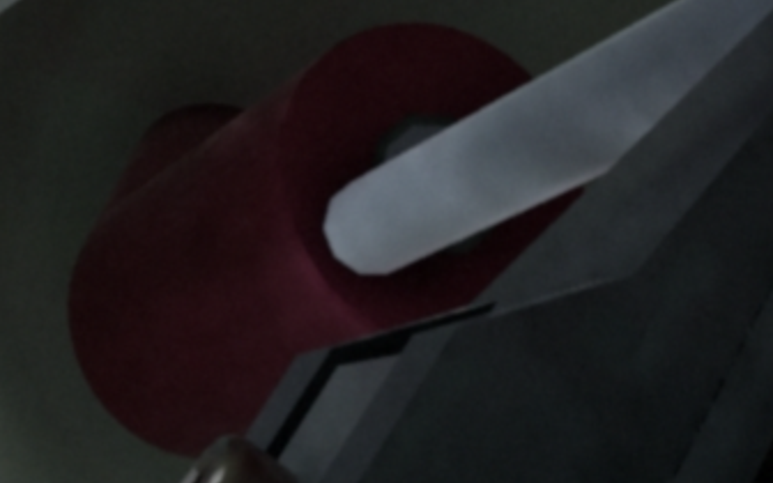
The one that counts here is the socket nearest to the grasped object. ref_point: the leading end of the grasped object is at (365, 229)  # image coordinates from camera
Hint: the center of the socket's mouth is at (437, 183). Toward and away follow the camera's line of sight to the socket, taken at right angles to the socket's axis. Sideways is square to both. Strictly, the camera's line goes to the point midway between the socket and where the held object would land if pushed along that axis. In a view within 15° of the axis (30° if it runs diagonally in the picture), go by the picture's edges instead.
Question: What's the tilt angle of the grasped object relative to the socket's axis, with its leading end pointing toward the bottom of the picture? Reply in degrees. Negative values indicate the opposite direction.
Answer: -1.2
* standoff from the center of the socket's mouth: 1.2 mm
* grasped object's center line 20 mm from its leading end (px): (484, 169)
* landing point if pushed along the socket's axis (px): (358, 234)
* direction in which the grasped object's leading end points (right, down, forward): [-0.34, 0.16, 0.93]
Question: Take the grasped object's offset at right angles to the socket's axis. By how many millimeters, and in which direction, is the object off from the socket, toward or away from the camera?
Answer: 7.5 mm toward the camera
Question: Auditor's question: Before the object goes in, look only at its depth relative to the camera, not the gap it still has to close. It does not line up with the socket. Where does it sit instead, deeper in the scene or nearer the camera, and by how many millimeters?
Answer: Nearer the camera, 7.5 mm
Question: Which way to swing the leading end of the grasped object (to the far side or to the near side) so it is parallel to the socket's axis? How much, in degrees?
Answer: 5.3 degrees to the near side
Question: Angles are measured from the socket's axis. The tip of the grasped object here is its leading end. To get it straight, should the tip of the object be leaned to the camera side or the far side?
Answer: Lean it 5.3° to the camera side.
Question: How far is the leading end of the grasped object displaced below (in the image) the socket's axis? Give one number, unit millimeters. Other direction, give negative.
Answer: 0.3
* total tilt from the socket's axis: 5.5 degrees
